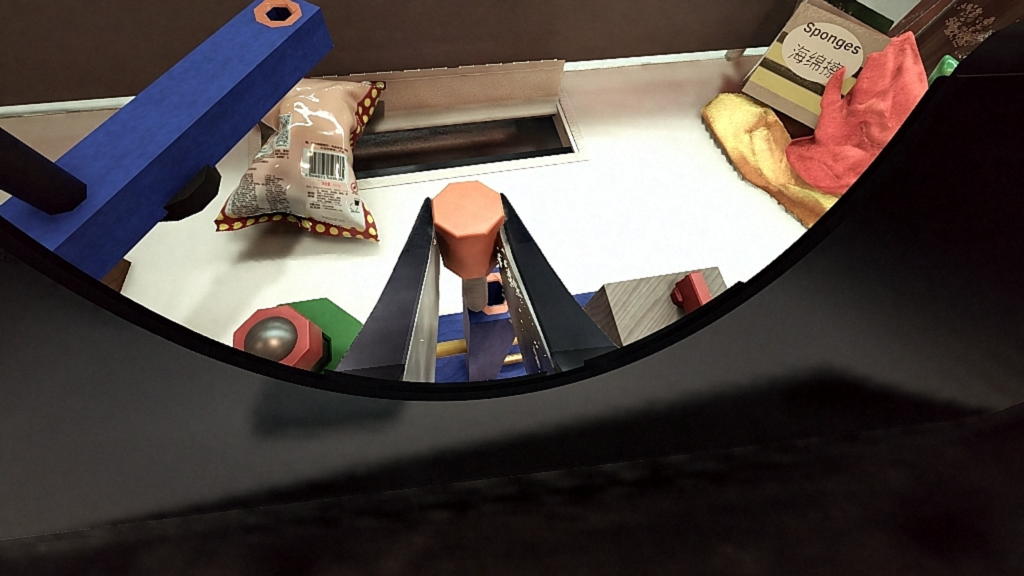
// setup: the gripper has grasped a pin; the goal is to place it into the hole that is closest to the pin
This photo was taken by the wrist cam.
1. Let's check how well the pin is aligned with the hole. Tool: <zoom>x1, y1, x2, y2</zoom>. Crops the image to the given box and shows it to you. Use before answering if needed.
<zoom>400, 230, 520, 350</zoom>
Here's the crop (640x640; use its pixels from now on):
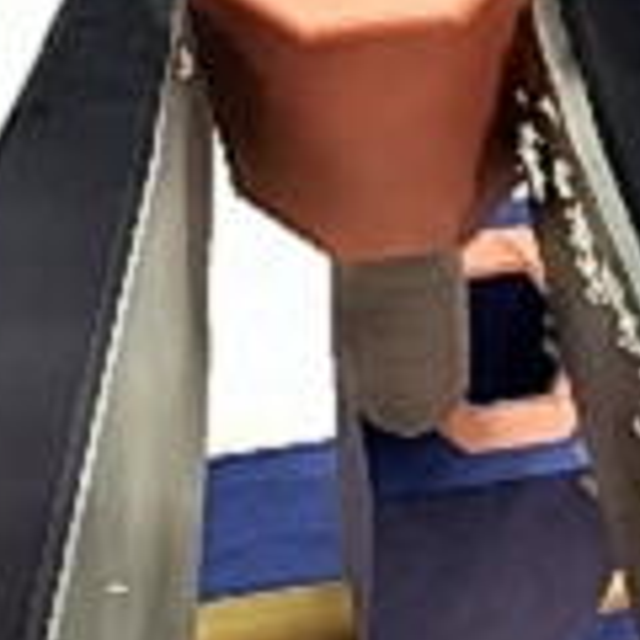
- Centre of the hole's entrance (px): (497, 336)
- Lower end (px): (410, 400)
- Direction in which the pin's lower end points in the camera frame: [-0.05, 0.44, 0.90]
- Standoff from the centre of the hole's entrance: 0.001 m
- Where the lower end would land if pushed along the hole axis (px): (410, 403)
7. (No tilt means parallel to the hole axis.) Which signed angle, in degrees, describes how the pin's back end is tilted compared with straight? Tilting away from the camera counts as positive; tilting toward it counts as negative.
+3.8°
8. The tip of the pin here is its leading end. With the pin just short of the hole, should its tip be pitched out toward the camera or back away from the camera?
Back away from the camera
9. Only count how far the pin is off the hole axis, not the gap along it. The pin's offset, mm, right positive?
-7 mm
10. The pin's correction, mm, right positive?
7 mm
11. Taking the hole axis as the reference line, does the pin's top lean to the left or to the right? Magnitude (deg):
Left, 4.0 degrees
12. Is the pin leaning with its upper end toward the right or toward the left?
Its upper end is leaning toward the left.
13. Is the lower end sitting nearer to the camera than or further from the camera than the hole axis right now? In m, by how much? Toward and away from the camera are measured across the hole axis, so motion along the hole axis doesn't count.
Nearer, 0.007 m
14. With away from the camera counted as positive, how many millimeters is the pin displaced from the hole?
-7 mm
